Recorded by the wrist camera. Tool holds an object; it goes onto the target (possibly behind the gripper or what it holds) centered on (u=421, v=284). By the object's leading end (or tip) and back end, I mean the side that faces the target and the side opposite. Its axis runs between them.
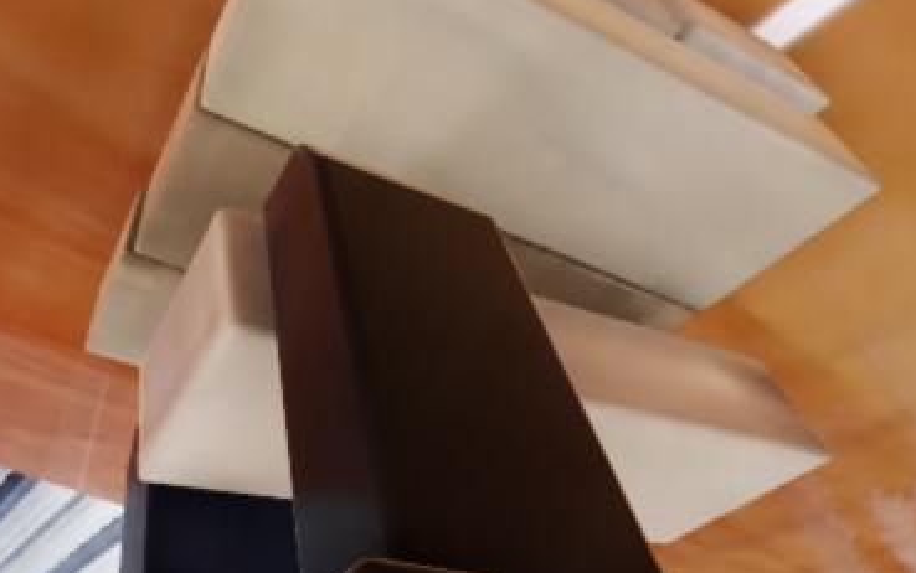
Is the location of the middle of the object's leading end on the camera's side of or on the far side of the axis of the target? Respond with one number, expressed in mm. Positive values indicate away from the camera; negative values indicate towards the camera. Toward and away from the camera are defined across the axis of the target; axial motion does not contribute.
0

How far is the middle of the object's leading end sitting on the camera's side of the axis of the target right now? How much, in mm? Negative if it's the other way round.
0
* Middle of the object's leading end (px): (470, 360)
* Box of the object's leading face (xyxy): [138, 202, 759, 452]
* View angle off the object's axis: 56 degrees
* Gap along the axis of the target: 14 mm
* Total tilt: 8 degrees
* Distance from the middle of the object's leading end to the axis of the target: 4 mm
